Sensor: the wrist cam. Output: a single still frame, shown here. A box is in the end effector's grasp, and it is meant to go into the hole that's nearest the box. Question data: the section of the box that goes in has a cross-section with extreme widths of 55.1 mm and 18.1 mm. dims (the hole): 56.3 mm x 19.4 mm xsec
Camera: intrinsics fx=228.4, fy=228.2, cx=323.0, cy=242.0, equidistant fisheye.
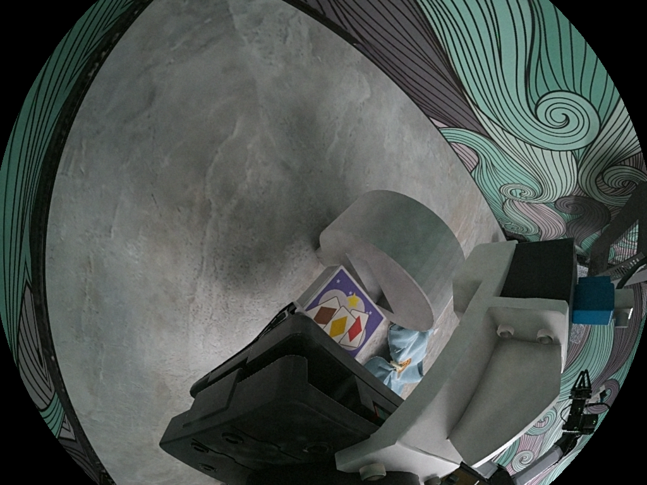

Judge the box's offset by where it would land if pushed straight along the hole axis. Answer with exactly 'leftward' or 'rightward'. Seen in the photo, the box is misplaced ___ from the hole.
leftward
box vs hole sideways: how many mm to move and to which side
4 mm, right
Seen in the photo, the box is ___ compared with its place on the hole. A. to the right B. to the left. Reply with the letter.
B
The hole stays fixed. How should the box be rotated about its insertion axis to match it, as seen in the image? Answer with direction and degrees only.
clockwise 19 degrees
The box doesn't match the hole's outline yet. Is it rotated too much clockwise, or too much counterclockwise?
It's rotated too much counterclockwise.
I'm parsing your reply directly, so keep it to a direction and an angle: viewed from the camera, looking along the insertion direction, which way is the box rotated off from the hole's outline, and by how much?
counterclockwise 19°
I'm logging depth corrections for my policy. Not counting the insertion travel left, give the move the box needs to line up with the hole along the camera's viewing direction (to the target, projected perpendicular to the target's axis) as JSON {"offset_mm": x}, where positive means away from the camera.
{"offset_mm": -14}
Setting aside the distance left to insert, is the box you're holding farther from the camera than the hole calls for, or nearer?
Farther
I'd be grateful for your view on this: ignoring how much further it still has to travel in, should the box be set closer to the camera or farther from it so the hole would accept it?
closer
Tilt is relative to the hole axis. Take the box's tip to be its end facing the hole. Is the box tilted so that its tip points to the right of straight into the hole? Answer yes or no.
no
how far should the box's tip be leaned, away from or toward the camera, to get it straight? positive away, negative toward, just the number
-6°
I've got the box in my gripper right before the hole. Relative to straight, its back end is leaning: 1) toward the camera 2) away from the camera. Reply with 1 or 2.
1
